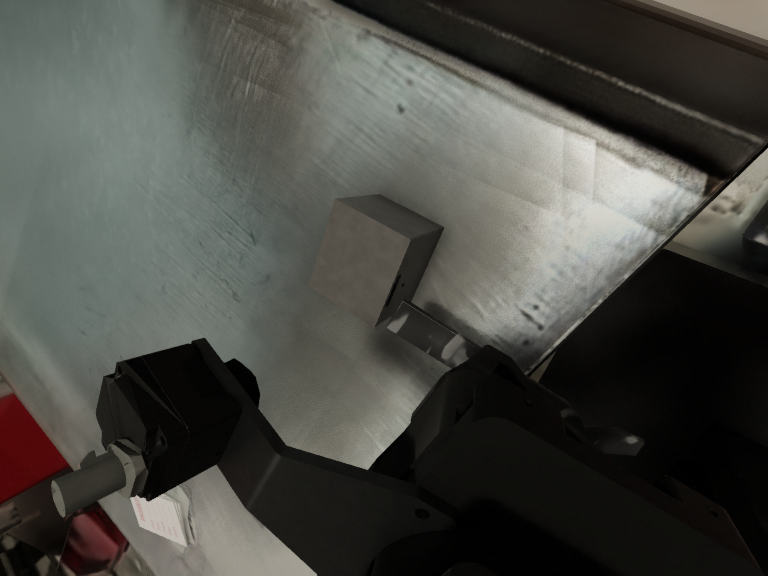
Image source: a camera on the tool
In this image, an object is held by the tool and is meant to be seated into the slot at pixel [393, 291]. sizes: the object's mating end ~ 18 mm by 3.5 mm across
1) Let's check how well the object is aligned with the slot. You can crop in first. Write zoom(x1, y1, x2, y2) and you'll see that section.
zoom(330, 220, 480, 370)
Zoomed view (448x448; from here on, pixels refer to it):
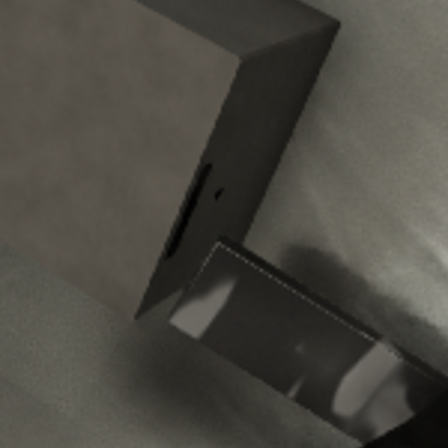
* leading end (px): (192, 277)
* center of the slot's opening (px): (188, 212)
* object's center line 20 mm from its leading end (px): (298, 343)
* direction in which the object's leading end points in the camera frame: [-0.85, -0.53, 0.05]
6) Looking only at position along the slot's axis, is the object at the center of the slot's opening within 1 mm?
no
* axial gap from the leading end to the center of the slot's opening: 7.6 mm
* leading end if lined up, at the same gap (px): (226, 234)
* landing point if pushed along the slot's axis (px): (154, 253)
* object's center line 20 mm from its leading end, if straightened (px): (298, 342)
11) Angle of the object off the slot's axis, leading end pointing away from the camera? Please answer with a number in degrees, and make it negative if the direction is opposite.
-15
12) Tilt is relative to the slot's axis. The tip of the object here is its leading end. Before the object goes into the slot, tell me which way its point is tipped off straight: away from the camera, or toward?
Toward
